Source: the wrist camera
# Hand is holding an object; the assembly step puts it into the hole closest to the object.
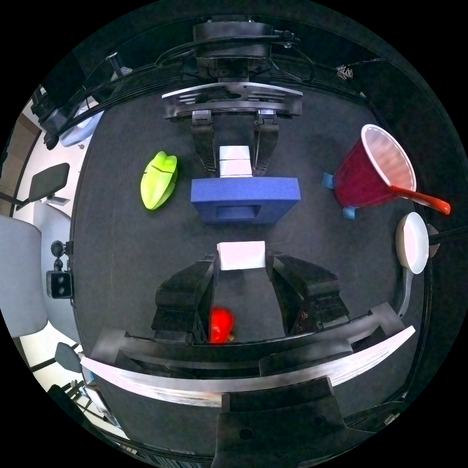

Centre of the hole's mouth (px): (237, 212)
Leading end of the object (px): (238, 242)
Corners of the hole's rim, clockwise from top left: (212, 205), (262, 204), (255, 217), (217, 219)
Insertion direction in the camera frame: [-0.04, -0.98, 0.17]
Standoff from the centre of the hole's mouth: 30.5 mm
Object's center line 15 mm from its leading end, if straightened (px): (239, 259)
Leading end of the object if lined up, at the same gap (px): (238, 243)
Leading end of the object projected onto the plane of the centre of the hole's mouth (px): (237, 209)
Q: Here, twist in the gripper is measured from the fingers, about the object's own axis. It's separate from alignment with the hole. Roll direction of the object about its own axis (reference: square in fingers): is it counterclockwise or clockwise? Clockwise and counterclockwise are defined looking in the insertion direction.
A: Clockwise
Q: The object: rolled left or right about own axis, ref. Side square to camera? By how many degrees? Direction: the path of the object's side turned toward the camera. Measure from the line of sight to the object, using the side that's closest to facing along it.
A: 11 degrees right
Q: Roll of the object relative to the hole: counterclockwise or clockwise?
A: Clockwise
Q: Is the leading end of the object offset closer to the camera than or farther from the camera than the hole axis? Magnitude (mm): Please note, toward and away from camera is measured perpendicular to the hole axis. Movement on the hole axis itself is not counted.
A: Hard to tell from this view: probably between 13.0 mm closer and 1.0 mm farther. A closer look or another angle would help.
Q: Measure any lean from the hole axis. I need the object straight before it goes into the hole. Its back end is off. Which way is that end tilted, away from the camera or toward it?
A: Away from the camera.
